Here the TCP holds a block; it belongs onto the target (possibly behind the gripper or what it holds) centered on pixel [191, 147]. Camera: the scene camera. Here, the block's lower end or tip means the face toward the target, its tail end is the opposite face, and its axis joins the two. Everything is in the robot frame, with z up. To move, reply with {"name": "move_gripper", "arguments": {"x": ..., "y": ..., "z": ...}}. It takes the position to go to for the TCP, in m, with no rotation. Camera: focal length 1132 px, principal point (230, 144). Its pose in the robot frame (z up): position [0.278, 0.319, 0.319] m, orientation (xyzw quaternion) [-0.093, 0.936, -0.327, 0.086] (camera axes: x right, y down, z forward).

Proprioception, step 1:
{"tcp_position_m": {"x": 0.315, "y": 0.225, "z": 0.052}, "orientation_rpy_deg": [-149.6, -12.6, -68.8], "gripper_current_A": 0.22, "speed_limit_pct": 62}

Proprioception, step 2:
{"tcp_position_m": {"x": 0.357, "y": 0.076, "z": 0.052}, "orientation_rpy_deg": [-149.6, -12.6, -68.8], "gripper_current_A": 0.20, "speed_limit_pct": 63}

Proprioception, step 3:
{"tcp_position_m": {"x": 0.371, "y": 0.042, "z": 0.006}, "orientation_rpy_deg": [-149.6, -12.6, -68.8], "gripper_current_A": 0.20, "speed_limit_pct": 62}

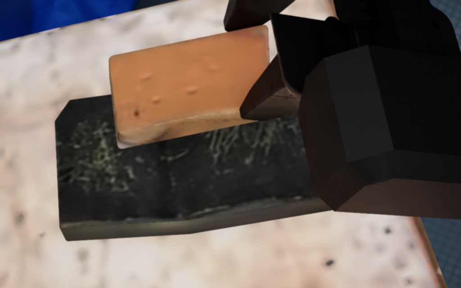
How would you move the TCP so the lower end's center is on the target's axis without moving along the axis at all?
{"name": "move_gripper", "arguments": {"x": 0.371, "y": 0.052, "z": 0.006}}
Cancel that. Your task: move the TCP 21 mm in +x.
{"name": "move_gripper", "arguments": {"x": 0.392, "y": 0.042, "z": 0.006}}
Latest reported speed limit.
62%
